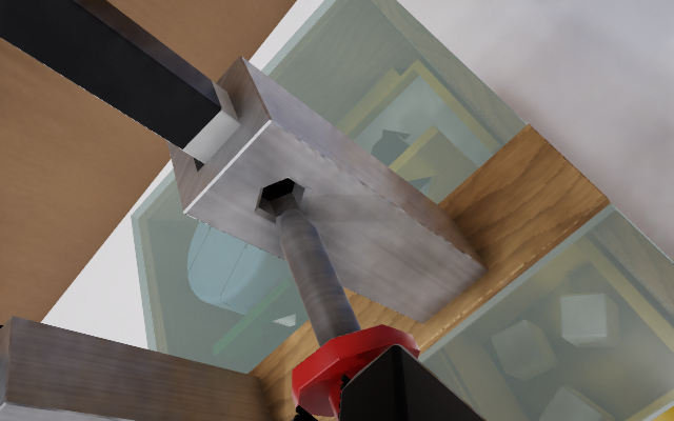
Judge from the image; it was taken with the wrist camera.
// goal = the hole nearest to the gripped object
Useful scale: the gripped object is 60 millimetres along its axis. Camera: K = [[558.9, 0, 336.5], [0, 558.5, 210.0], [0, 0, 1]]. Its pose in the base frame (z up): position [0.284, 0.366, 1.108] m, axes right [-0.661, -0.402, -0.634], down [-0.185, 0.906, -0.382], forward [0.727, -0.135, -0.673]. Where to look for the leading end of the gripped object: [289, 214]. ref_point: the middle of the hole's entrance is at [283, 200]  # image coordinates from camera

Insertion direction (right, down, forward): [-0.34, -0.65, 0.68]
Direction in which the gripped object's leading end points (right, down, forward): [-0.34, -0.70, 0.63]
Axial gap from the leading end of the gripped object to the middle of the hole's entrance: 1.9 mm
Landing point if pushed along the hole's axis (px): [286, 207]
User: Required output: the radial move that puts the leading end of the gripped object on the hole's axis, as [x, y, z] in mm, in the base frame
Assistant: [-0.4, -0.6, 1.4]
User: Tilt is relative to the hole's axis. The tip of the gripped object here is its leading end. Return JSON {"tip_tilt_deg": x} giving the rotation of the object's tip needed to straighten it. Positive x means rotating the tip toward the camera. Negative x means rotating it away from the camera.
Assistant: {"tip_tilt_deg": -5}
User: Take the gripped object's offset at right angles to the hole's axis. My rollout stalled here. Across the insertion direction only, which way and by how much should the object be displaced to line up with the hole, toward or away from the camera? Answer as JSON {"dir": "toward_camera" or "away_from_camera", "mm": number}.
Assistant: {"dir": "toward_camera", "mm": 1.6}
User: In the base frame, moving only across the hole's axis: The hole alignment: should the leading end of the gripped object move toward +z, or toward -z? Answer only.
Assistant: +z
